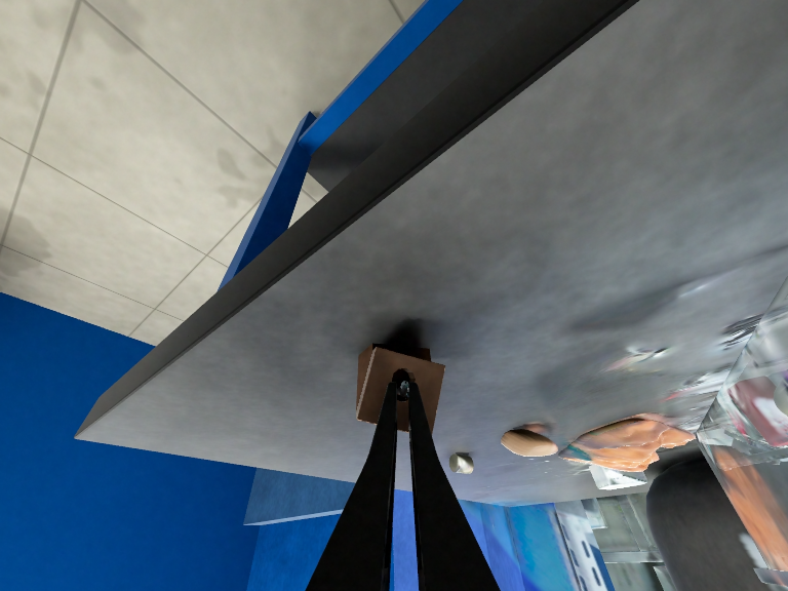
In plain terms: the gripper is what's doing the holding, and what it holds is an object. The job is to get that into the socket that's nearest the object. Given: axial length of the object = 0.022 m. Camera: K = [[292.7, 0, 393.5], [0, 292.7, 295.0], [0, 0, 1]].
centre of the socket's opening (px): [403, 379]
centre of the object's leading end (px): [402, 394]
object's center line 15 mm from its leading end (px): [404, 388]
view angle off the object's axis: 9 degrees
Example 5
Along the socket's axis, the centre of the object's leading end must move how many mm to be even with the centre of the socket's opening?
Can't tell exactly when looking along the axis: probably 3 to 18 mm. A side view would help.
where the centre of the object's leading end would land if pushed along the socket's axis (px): [400, 393]
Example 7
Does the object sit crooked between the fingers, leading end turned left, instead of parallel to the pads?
yes
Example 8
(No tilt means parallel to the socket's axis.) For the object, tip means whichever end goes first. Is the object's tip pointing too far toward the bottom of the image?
Yes
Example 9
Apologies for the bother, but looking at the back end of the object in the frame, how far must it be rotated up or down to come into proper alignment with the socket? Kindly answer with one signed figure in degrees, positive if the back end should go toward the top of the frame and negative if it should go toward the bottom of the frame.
-13°
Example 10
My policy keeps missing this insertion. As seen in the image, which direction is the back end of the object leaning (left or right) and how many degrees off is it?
Left, 7 degrees
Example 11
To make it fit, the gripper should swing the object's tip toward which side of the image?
Left
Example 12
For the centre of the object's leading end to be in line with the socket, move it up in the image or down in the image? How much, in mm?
6 mm up
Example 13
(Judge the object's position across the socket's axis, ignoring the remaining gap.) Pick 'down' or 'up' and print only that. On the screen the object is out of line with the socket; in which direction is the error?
down
